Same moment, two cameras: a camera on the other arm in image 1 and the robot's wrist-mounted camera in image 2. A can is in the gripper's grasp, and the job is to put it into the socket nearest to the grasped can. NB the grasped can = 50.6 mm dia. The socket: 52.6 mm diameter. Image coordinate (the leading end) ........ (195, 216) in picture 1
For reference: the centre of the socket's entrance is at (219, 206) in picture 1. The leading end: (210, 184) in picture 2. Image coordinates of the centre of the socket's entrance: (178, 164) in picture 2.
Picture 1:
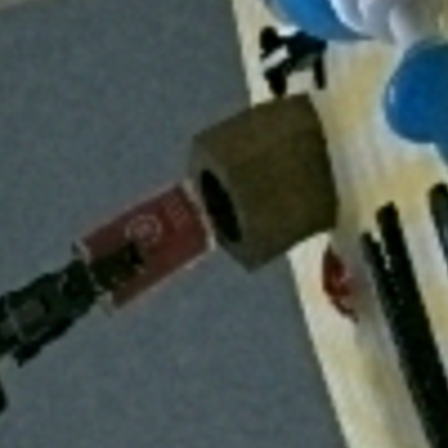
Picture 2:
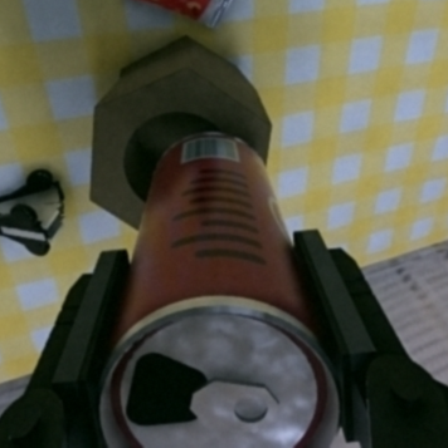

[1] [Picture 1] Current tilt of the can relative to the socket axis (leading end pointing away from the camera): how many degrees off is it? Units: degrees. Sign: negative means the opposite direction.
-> -1

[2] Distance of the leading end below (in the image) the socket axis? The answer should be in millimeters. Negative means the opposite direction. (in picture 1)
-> -2.5

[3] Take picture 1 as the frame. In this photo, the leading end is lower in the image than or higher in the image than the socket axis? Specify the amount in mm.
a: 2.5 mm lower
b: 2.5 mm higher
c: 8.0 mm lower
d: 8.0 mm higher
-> b

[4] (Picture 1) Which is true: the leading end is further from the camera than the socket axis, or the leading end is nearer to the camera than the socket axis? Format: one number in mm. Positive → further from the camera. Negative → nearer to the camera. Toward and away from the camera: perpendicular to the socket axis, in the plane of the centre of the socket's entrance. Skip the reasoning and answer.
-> 15.0

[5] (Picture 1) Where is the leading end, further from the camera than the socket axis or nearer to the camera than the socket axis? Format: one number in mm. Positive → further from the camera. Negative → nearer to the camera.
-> 15.0

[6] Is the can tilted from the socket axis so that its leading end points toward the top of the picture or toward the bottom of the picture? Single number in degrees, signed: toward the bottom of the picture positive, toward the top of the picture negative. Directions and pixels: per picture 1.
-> -1
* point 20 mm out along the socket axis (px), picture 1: (195, 220)
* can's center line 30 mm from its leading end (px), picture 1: (158, 237)
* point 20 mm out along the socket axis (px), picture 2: (174, 188)
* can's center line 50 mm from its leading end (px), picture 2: (214, 275)
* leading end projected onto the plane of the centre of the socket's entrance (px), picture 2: (210, 167)
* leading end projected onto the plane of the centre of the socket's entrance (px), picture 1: (212, 206)

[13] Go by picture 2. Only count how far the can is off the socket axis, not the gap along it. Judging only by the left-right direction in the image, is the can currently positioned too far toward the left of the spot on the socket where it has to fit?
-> No

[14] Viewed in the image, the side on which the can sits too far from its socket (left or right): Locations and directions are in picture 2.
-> Right
